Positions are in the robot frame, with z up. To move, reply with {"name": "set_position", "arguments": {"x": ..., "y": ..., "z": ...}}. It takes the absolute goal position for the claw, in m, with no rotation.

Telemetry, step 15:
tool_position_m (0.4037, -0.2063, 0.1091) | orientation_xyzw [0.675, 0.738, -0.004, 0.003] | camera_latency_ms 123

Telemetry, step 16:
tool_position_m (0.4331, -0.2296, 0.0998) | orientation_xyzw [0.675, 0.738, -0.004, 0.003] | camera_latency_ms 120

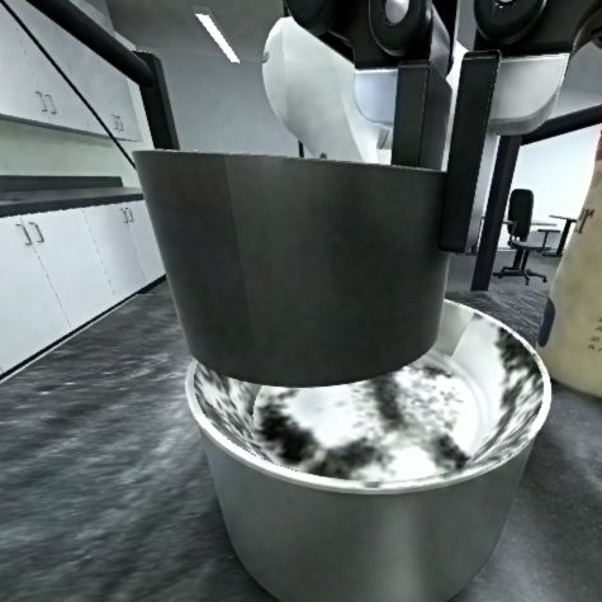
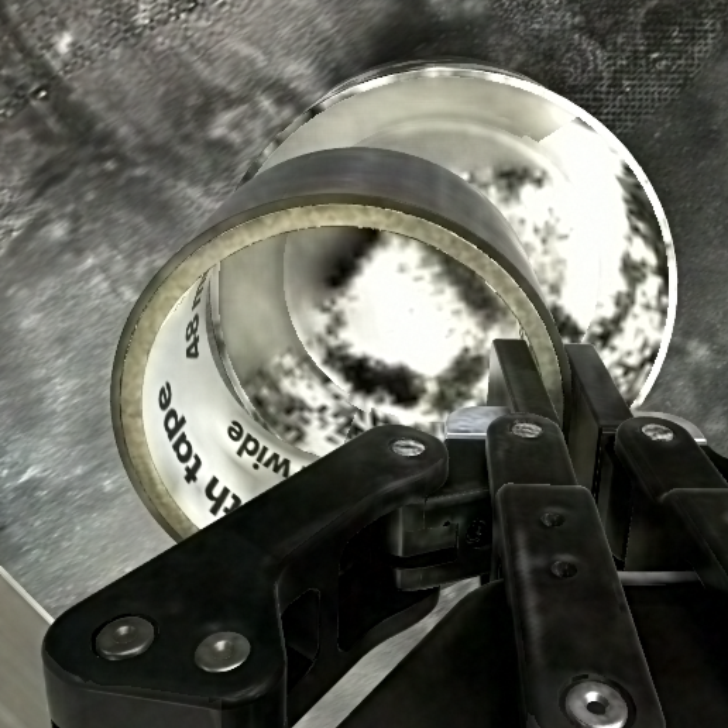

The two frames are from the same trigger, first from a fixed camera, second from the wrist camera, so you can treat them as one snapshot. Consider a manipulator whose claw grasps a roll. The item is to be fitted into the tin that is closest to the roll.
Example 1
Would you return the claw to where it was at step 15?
{"name": "set_position", "arguments": {"x": 0.4037, "y": -0.2063, "z": 0.1091}}
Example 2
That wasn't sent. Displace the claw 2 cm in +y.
{"name": "set_position", "arguments": {"x": 0.4331, "y": -0.2096, "z": 0.0998}}
